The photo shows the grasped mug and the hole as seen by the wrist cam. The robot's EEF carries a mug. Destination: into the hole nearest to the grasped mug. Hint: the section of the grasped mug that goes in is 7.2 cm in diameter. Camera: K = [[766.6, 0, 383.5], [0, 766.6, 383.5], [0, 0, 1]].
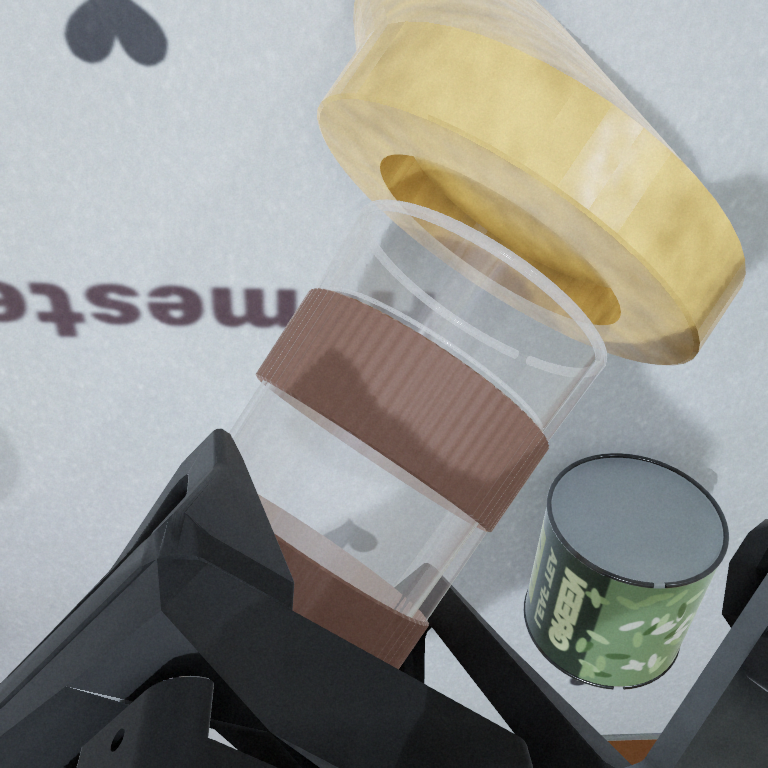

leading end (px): (480, 290)
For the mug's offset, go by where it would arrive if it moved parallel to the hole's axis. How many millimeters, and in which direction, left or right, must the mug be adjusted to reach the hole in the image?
3.2 mm, left
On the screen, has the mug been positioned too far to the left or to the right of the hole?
It has been positioned too far to the right.
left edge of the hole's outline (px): (379, 167)
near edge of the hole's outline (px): (520, 207)
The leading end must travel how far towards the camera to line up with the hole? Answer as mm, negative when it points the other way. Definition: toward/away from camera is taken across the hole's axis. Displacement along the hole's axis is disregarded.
-4.5
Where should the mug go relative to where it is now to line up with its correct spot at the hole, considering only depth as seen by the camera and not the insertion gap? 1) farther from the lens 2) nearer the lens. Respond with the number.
1
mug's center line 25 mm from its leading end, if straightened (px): (425, 372)
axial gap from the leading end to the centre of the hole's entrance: 13.0 mm
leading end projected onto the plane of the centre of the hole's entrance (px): (508, 248)
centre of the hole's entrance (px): (496, 245)
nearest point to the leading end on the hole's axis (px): (468, 286)
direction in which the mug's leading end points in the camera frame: [0.55, -0.82, 0.13]
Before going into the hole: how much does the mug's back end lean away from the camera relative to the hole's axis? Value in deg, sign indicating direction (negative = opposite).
-5
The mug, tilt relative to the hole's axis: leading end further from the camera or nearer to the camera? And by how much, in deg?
5° further
